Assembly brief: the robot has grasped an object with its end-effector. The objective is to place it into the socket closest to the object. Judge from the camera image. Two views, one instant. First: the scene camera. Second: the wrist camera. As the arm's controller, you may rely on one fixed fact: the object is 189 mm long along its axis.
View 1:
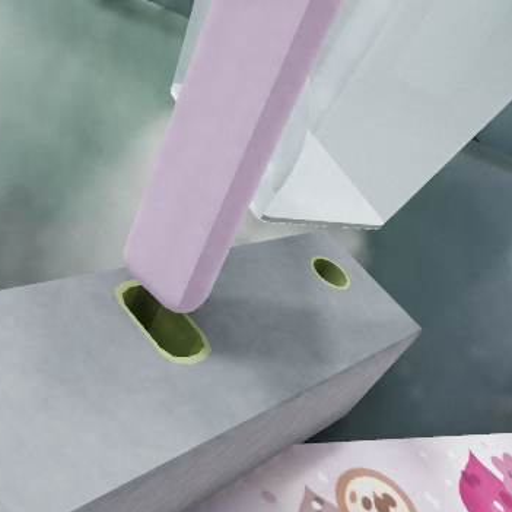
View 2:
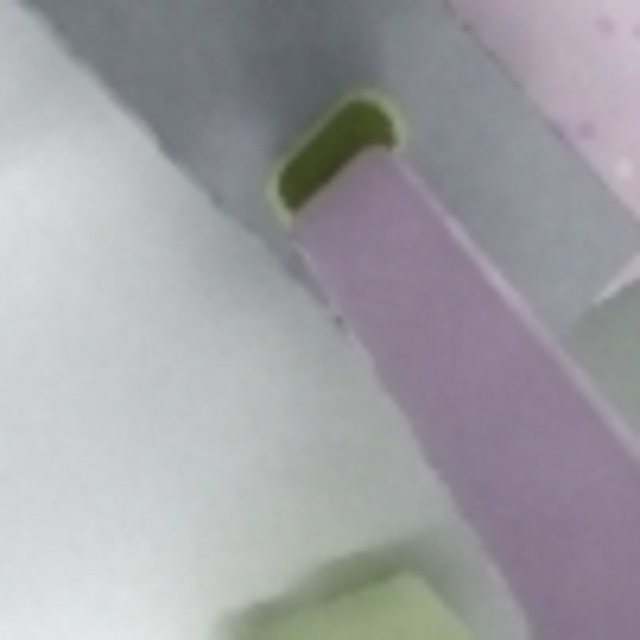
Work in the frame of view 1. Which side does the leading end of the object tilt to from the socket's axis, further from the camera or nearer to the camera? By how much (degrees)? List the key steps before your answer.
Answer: If it were straight, the object would be seen about 53° from end-on
It's seen about 58° from end-on
Its tail end leans 58 - 53 = 5° further from the camera, so its leading end points nearer to the camera
So: Nearer, 5°
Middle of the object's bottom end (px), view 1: x=159, y=290
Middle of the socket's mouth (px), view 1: x=163, y=320
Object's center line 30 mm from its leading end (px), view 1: x=230, y=110
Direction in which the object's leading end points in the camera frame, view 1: [-0.43, 0.74, 0.51]
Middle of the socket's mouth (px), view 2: x=338, y=161
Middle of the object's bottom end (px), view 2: x=346, y=195
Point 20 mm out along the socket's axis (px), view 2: x=401, y=205
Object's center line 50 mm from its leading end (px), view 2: x=472, y=375
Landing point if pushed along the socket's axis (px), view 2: x=331, y=185
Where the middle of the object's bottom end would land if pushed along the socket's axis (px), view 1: x=147, y=311
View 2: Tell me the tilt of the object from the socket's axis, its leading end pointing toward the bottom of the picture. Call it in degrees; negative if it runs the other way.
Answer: -4
